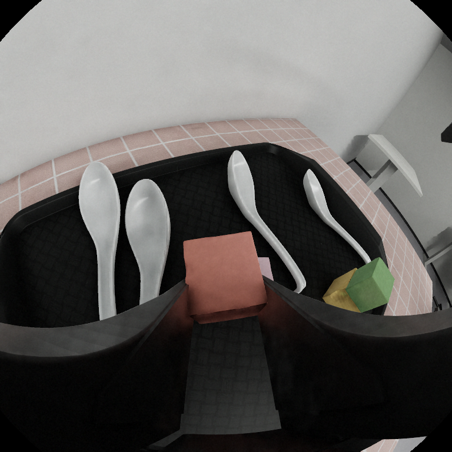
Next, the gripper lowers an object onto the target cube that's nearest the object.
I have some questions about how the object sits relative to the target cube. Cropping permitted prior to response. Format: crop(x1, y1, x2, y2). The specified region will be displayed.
crop(30, 160, 270, 400)
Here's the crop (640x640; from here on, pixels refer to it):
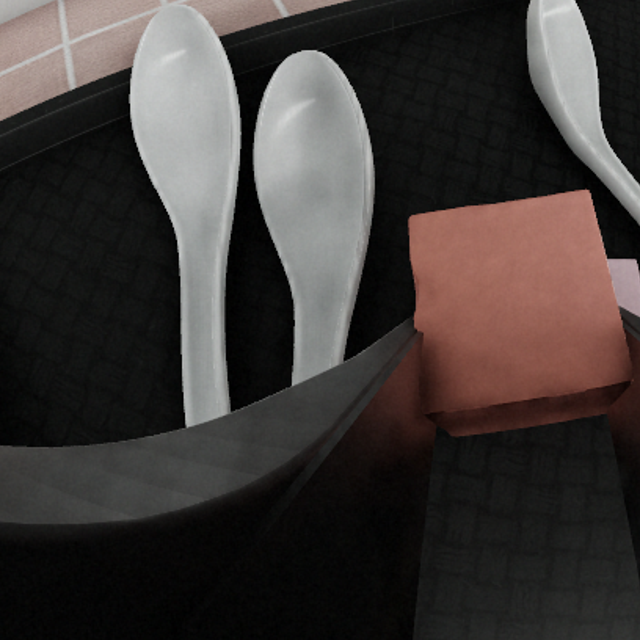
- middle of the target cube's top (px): (591, 316)
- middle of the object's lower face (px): (519, 345)
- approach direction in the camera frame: [-0.32, 0.54, 0.78]
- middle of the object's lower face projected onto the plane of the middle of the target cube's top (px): (507, 355)
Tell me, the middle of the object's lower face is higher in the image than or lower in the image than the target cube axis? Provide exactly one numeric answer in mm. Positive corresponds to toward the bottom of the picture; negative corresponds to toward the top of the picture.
12.3
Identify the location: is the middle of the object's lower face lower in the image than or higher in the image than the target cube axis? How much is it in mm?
12.3 mm lower
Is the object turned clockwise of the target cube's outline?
No.
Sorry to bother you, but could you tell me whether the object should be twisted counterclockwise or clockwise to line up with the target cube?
Clockwise
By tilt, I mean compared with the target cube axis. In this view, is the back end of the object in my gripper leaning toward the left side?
Yes
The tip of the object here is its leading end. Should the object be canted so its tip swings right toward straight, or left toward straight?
Left
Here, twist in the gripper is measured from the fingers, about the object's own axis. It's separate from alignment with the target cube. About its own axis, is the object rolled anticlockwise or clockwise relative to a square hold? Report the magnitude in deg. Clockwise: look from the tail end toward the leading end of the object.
7 degrees anticlockwise
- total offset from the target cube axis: 25.5 mm
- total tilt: 20 degrees
